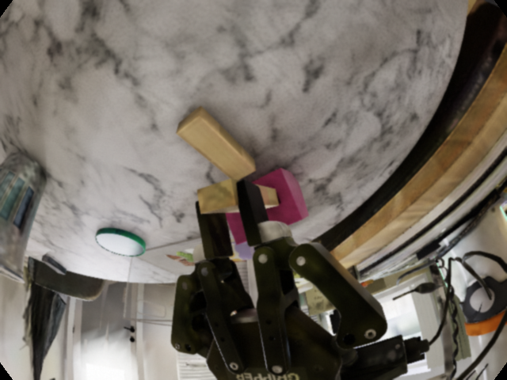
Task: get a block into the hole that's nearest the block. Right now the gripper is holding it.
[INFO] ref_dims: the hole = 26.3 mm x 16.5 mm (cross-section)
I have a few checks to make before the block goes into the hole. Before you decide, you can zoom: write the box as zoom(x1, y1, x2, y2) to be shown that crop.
zoom(200, 150, 310, 260)
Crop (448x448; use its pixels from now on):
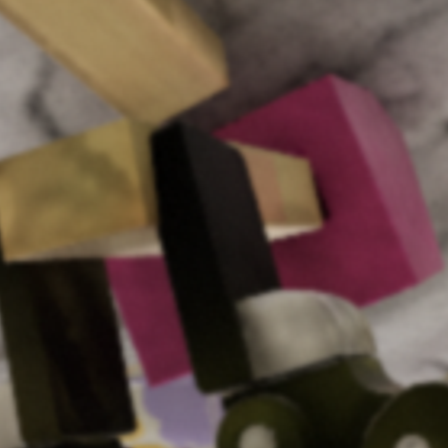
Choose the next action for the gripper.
Swing the block's back end 3 degrees toward the bottom of the picture, pivoting on its leading end. Turn it 10 degrees anticlockwise, as seen from its back end. Shift the block 1.6 mm away from the viewer. Then push it straight in.
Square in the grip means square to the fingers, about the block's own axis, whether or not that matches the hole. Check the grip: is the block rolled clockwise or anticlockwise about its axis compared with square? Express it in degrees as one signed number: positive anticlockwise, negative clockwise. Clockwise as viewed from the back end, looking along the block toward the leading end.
-7
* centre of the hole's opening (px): (264, 205)
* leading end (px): (263, 206)
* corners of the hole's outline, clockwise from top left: (200, 195), (302, 146), (331, 216), (227, 262)
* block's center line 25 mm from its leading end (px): (213, 203)
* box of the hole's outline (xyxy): [200, 146, 331, 262]
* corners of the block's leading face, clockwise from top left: (206, 187), (309, 158), (324, 227), (219, 252)
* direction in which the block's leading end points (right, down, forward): [0.42, 0.07, 0.91]
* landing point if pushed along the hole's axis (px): (271, 206)
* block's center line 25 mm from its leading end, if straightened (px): (215, 210)
